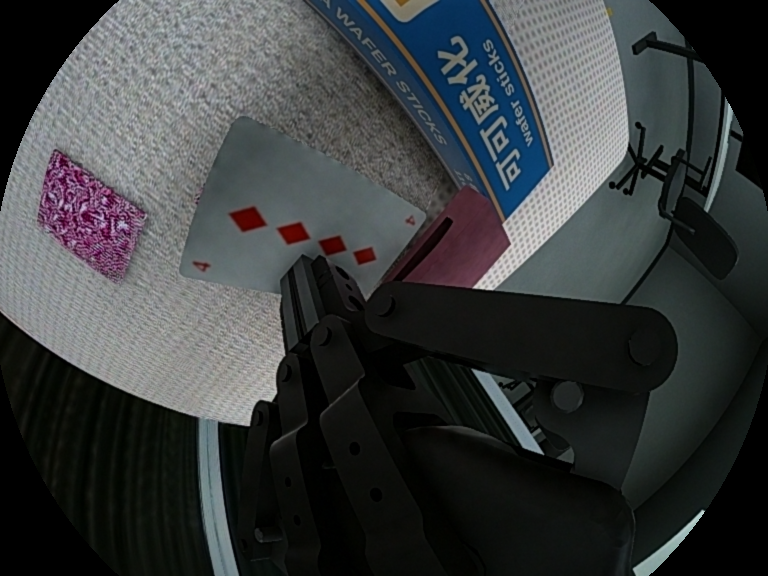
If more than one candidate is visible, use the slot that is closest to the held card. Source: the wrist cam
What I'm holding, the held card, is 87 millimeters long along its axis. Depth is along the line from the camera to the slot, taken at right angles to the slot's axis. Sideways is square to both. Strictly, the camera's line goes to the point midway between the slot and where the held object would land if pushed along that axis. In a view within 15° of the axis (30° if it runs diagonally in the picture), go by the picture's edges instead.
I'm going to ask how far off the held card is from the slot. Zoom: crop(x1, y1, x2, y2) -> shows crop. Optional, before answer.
crop(150, 40, 560, 450)
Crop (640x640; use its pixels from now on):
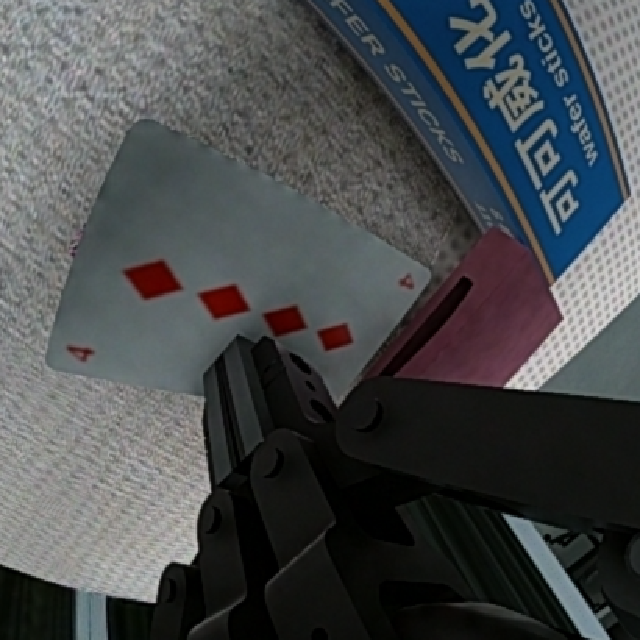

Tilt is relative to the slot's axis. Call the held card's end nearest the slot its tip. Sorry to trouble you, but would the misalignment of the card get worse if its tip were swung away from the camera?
No

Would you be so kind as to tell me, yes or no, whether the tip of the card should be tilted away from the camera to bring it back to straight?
Yes

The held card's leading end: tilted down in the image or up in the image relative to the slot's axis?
Up

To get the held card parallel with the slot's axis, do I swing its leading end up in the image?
No

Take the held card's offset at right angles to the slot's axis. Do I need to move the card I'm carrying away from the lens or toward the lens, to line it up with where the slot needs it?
I need to move it toward the lens.

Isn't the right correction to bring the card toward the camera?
Yes

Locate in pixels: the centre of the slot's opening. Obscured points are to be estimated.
(403, 358)

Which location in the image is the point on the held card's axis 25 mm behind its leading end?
(315, 328)

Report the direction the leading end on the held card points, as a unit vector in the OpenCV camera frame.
[0.66, 0.15, 0.73]

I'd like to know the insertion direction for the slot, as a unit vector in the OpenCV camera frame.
[0.57, 0.18, 0.80]

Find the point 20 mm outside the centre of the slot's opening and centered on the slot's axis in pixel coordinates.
(364, 340)

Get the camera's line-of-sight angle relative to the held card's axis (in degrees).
43 degrees

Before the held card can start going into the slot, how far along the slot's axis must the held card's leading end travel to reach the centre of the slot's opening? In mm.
3.4 mm

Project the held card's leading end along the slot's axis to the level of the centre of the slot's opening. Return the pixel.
(383, 351)
